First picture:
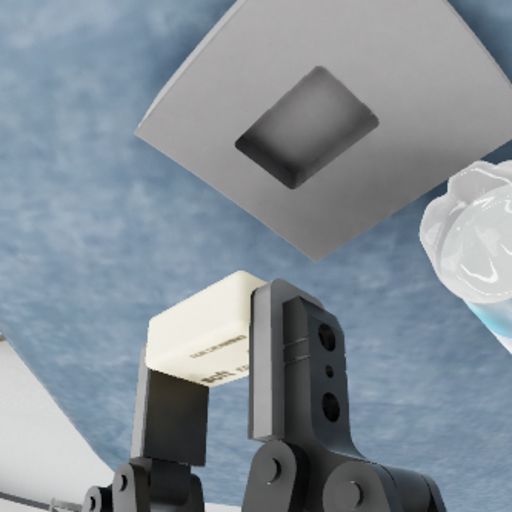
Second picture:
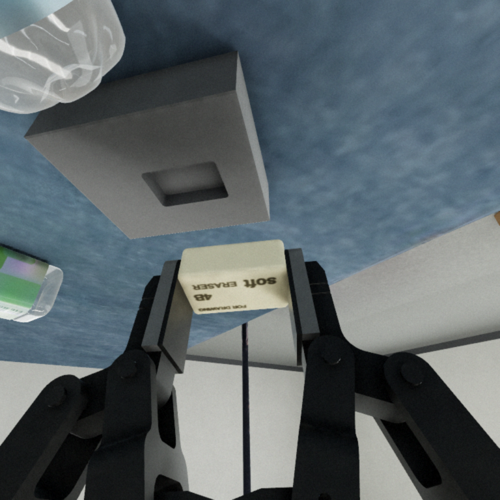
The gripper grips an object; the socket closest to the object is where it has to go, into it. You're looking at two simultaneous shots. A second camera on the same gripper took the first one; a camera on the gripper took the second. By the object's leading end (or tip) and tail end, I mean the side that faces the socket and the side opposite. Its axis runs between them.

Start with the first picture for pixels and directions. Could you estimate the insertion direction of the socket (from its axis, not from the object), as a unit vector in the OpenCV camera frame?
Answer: [0.17, -0.81, 0.55]
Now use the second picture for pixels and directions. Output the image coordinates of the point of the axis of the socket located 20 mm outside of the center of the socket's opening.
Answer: (182, 214)
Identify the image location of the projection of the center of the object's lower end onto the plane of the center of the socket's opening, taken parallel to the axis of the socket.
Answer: (239, 172)
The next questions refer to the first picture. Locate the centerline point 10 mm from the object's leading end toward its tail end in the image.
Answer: (224, 342)
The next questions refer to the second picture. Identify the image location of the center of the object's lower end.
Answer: (236, 263)
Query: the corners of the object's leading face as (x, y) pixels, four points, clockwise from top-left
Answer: (182, 246), (282, 236), (284, 278), (198, 286)
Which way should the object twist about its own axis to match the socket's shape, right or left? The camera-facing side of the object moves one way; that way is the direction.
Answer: Left
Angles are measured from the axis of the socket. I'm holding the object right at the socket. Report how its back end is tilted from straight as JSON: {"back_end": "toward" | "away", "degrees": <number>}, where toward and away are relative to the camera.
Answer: {"back_end": "toward", "degrees": 13}
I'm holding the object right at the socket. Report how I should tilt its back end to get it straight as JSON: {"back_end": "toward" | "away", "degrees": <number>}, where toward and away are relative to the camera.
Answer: {"back_end": "away", "degrees": 13}
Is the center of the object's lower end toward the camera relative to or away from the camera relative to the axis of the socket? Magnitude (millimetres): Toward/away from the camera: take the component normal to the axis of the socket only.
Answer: Toward, 15.3 mm
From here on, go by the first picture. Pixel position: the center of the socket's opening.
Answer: (305, 132)
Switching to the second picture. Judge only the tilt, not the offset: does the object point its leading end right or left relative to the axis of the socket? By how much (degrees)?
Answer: Right, 2°
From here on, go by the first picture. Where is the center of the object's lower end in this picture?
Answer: (225, 309)
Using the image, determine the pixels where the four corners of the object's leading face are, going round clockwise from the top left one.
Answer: (147, 317), (241, 265), (309, 302), (213, 342)
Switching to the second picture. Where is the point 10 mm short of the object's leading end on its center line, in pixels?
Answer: (236, 282)
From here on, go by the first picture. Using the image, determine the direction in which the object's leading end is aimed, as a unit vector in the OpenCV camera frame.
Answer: [0.04, -0.91, 0.40]
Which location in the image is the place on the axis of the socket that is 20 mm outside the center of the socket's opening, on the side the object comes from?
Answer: (302, 166)
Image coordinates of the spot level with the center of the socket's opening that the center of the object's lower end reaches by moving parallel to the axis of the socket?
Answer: (251, 190)
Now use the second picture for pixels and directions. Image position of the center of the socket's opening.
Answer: (186, 186)
